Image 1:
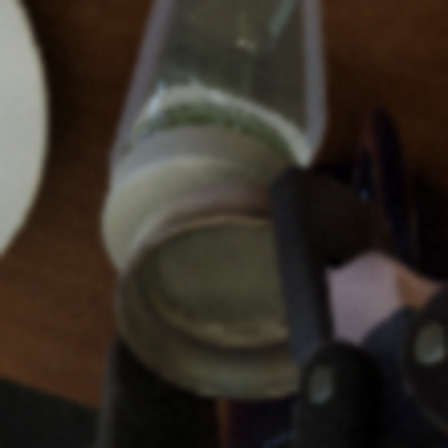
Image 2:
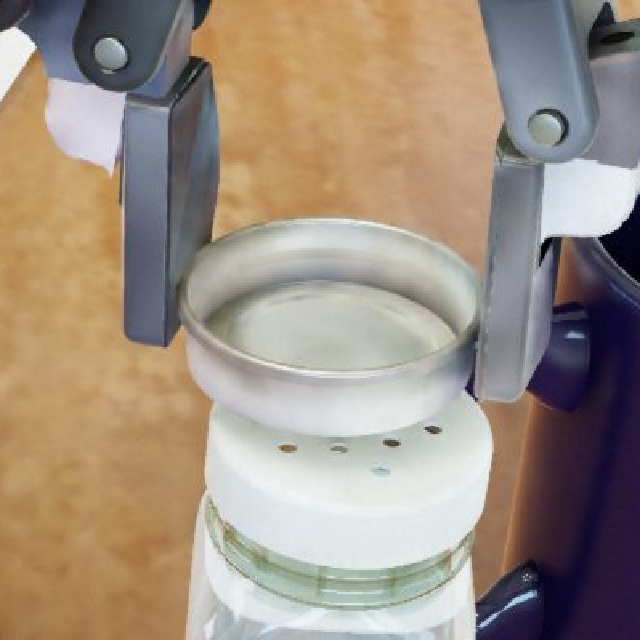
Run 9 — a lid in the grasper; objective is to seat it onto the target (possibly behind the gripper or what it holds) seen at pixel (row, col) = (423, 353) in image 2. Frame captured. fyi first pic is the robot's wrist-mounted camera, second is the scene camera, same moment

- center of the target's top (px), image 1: (201, 241)
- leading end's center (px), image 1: (237, 266)
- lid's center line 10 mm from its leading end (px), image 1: (237, 308)
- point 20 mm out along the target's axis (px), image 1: (190, 327)
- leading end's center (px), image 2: (330, 359)
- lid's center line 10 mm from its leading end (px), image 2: (332, 299)
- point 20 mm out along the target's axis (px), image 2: (367, 306)
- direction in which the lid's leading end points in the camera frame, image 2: [-0.08, 0.85, 0.52]
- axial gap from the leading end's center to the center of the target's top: 6.3 mm
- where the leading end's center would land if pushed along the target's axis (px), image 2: (325, 395)
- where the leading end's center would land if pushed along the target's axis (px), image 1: (239, 240)
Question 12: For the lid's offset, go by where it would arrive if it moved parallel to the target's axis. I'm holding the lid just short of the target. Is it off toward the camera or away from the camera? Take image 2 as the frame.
It's off away from the camera.
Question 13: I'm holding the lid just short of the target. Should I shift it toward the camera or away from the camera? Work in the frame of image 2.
I should shift it toward the camera.
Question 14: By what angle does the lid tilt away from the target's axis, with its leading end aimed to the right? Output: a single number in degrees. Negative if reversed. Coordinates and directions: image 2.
+3
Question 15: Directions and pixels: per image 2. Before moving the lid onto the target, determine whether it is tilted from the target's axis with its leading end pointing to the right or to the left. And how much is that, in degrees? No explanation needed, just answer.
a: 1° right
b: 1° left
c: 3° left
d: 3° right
d
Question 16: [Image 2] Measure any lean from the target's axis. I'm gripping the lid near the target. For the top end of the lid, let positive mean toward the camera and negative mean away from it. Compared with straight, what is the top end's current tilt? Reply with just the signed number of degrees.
-2
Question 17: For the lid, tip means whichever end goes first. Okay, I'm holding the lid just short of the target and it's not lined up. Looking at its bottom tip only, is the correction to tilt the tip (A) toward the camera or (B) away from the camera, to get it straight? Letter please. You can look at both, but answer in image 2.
B
